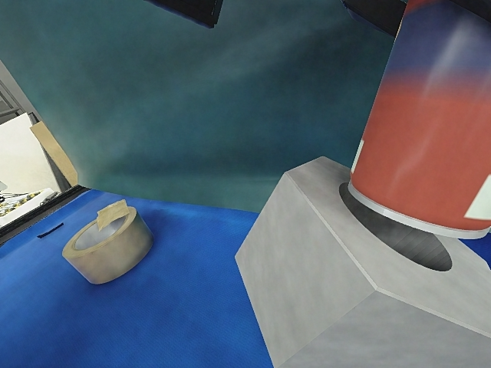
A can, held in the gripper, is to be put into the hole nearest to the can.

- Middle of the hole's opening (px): (391, 218)
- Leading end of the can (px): (408, 202)
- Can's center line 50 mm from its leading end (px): (467, 78)
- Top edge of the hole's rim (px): (343, 182)
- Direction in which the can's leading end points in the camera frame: [-0.14, 0.91, 0.39]
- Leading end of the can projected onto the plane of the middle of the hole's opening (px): (391, 219)
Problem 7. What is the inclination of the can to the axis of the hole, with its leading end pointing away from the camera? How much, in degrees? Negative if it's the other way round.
4
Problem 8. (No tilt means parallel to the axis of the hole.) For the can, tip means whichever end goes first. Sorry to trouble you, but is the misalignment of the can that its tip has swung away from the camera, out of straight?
Yes
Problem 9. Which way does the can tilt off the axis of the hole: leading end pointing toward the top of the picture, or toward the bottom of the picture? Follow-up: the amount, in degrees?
Down, 17 deg
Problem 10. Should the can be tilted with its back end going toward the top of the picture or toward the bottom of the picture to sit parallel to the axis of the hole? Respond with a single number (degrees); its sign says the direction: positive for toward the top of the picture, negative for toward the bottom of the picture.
-17
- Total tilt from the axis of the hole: 18 deg
